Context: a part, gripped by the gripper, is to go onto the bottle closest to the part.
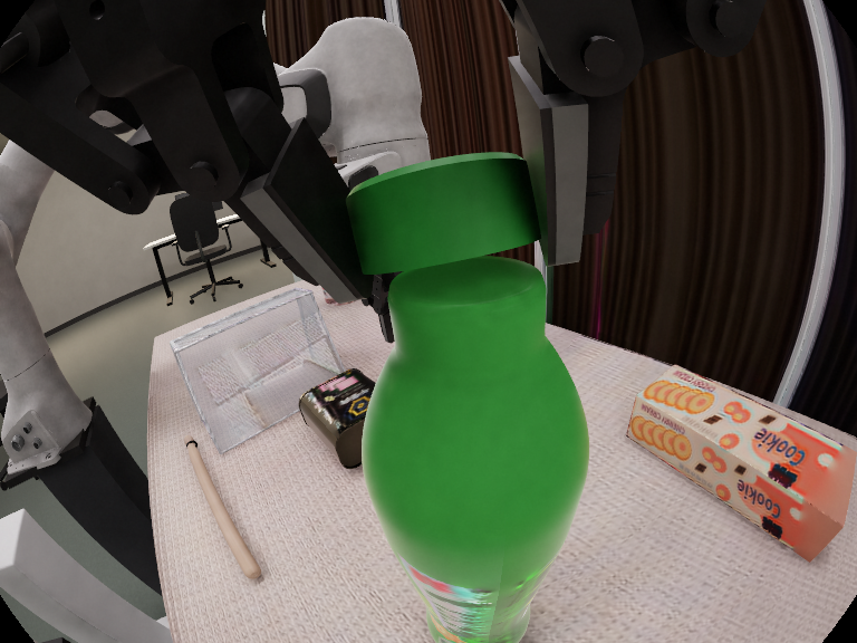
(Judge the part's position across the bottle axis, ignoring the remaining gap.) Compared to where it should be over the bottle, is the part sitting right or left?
left
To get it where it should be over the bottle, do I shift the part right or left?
right
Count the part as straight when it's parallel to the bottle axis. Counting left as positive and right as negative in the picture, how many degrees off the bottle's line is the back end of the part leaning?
7°
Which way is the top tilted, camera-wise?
Away from the camera.
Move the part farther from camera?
No
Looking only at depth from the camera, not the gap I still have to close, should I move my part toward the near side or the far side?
Toward the near side.
